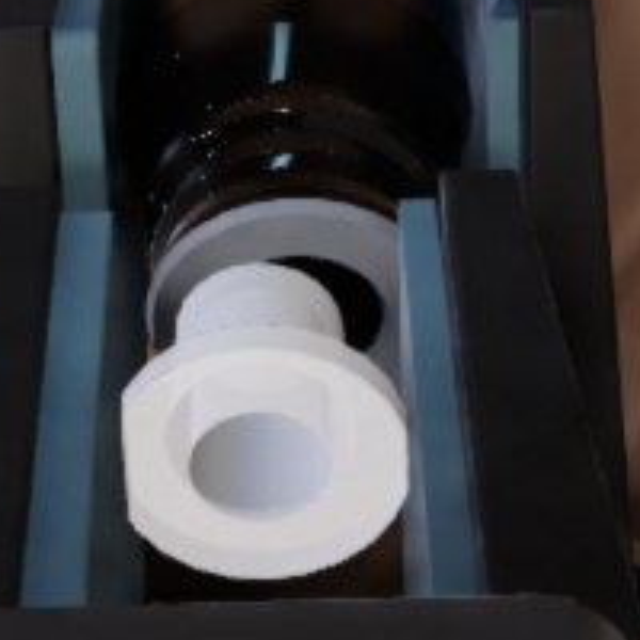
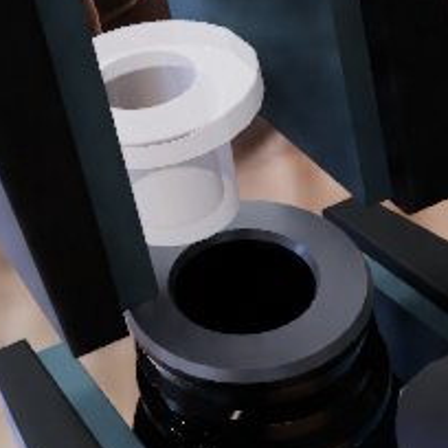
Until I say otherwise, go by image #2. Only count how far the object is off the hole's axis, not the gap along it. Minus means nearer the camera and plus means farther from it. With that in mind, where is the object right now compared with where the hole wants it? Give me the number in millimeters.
+4 mm
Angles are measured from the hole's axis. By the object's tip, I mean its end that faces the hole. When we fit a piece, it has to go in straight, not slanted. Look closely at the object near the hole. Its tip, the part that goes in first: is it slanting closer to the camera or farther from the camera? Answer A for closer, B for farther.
A
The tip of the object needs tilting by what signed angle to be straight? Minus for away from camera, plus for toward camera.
-4°
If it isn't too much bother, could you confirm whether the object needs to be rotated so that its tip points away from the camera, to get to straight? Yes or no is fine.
Yes
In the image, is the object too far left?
Yes
